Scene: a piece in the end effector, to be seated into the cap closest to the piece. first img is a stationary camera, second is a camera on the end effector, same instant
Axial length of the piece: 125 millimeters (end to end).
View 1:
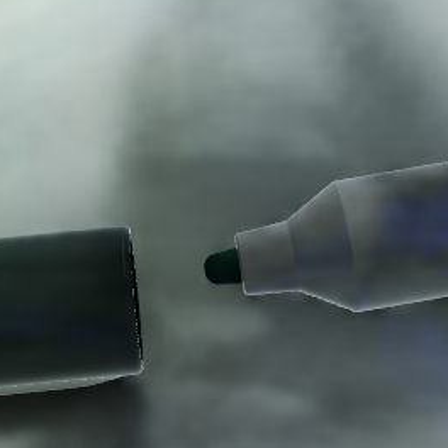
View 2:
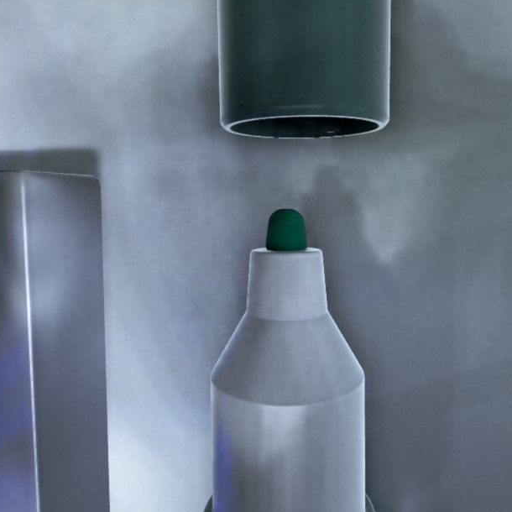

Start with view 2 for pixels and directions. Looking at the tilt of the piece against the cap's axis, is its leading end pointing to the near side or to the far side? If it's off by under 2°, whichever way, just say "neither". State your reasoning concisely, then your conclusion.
If it were straight, the piece would be seen about 93° from end-on
It's seen about 89° from end-on
Its tail end leans 93 - 89 = 4° to the near side, so its leading end points to the far side
Final answer: Far side
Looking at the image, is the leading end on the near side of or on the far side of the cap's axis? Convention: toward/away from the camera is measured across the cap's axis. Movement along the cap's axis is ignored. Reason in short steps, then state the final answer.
View 2: leading end at (285, 208), cap at (303, 128)
View 1: leading end at (204, 270), cap at (136, 298)
Let g be the gap along the axis, d the offset away from view 2's camera, and s the offset to the right in view 2
s ≈ -1.9 mm
In view 2 it looks 7.6 mm out along the axis: 0.99 g + 0.14 d = 7.6
In view 1 it looks -2.3 mm across the axis (down is positive): 0.96 d - 0.28 s = -2.3
Solving: g = 8.1 mm, d = -2.9 mm
Final answer: Near side
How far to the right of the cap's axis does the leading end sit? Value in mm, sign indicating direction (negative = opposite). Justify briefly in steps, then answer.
Leading end at (285, 208), cap at (303, 128)
Gap along the axis ≈ 8.1 mm
Pushed straight in, it lands at (285, 124)
Its miss has a component of 18.6 px left
Scale that way ≈ 10.02 px/mm
Offset = 18.6 / 10.02 = 1.9 mm
Final answer: -1.9
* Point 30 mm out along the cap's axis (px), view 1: (396, 272)
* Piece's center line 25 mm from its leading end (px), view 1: (422, 233)
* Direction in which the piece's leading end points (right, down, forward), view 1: [-0.99, 0.17, 0.01]
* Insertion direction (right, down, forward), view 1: [-0.99, 0.10, -0.01]
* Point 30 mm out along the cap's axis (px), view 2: (305, 405)
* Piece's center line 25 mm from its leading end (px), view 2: (287, 459)
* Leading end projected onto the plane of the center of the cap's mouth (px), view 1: (133, 278)
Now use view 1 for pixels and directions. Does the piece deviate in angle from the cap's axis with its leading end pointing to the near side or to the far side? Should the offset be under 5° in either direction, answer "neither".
neither
